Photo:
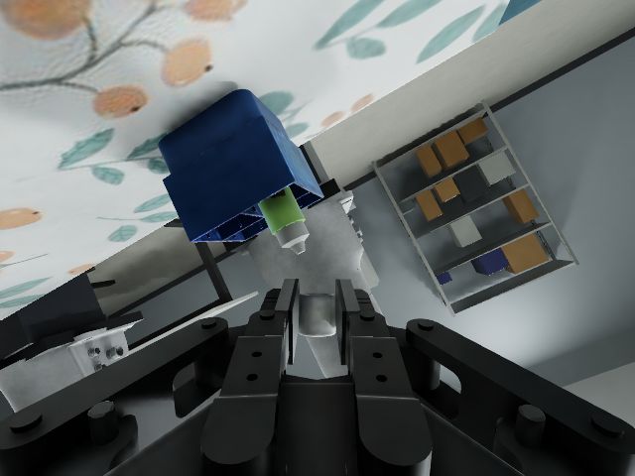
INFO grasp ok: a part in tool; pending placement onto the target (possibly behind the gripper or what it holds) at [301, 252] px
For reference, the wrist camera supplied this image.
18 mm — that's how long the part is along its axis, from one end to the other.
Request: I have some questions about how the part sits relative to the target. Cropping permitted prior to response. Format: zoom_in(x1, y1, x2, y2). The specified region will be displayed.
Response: zoom_in(240, 220, 380, 360)
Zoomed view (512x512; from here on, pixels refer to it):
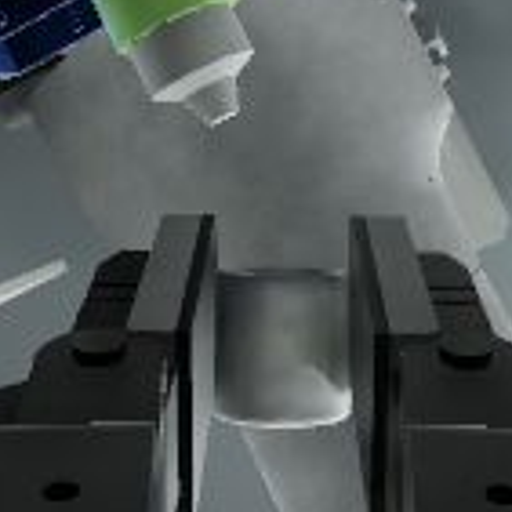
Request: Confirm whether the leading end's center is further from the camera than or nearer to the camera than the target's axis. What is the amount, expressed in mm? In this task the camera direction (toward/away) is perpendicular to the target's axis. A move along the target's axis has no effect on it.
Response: Can't tell exactly from this view: somewhere between 6.0 mm nearer and 18.0 mm further. I'd look again from closer, or from another side.
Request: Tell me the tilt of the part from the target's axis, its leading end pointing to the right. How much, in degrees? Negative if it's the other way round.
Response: 27
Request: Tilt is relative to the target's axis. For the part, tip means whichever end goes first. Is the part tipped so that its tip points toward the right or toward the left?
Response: Its tip points toward the right.
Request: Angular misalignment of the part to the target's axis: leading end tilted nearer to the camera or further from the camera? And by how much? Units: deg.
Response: nearer, 1°
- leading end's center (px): (282, 271)
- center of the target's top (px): (223, 118)
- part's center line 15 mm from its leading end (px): (280, 389)
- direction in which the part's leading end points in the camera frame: [0.01, -0.99, 0.11]
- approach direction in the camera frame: [-0.44, -0.89, 0.10]
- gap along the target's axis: 21.4 mm
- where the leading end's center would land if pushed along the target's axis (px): (210, 123)
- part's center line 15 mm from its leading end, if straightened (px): (333, 377)
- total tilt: 27°
